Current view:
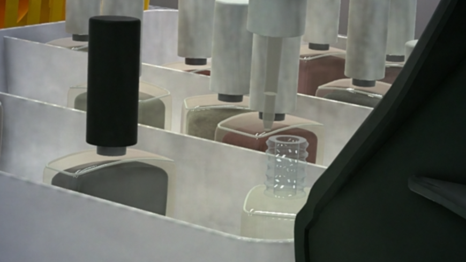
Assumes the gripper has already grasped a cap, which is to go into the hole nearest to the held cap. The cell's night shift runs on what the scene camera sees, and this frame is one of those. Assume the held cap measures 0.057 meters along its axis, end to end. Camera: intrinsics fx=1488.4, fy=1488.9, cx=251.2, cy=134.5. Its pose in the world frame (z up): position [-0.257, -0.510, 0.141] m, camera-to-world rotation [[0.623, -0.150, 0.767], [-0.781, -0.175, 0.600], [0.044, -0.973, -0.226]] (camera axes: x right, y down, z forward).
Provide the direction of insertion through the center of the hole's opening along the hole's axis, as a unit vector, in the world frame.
[0.00, 0.00, -1.00]
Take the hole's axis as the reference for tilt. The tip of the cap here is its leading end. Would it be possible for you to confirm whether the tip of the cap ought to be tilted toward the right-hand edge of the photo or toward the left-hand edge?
It ought to be tilted toward the right-hand edge.
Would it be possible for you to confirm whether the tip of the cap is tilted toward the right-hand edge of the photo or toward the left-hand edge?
It is tilted toward the left-hand edge.
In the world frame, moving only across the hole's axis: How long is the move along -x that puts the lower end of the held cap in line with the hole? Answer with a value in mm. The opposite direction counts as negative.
-5.4
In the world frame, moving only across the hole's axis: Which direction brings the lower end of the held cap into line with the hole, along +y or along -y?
-y
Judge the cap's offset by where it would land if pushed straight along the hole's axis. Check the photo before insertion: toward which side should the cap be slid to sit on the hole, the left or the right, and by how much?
The right, 5.5 mm
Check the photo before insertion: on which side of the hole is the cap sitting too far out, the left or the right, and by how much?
The left, 5.5 mm
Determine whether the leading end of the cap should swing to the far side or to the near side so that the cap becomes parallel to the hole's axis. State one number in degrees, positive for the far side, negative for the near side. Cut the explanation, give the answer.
-3
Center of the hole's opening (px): (287, 139)
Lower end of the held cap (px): (267, 129)
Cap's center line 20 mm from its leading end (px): (273, 57)
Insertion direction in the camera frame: [-0.04, 0.97, 0.23]
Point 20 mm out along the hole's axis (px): (291, 66)
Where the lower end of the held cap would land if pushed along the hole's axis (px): (266, 140)
